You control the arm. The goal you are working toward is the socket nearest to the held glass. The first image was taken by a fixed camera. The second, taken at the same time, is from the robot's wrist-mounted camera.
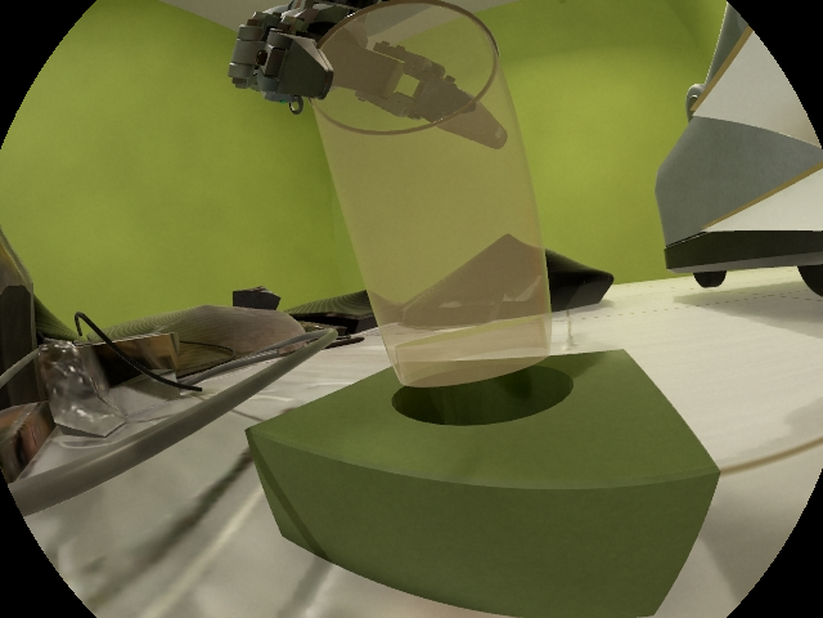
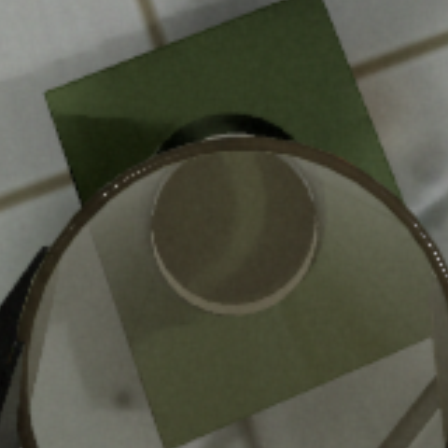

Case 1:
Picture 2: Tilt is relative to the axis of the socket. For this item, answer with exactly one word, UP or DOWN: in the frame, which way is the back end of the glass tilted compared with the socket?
DOWN

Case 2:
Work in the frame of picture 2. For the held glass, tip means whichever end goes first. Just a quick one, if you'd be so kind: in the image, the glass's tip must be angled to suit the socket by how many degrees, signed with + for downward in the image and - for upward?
+6.4°

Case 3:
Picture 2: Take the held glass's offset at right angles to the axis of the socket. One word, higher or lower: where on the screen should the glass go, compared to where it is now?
higher

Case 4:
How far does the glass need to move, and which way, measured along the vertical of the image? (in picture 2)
1.0 mm toward the top

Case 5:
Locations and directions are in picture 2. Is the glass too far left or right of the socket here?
right

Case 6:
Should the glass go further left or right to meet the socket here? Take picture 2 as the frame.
left
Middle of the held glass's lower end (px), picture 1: (474,365)
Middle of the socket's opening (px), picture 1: (482,387)
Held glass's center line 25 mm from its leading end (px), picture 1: (455,269)
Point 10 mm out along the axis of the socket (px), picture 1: (478,349)
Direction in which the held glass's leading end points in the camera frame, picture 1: [0.20, 0.98, -0.06]
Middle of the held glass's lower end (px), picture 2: (233,219)
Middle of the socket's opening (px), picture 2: (230,212)
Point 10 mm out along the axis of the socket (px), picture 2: (230,217)
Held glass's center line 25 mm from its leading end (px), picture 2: (235,247)
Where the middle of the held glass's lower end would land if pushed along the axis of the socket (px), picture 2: (233,216)
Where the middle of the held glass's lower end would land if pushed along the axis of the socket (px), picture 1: (477,387)

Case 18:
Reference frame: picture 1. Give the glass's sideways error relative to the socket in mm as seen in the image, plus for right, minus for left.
-1.3 mm

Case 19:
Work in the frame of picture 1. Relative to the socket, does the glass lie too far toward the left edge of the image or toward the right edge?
It lies too far toward the left edge.
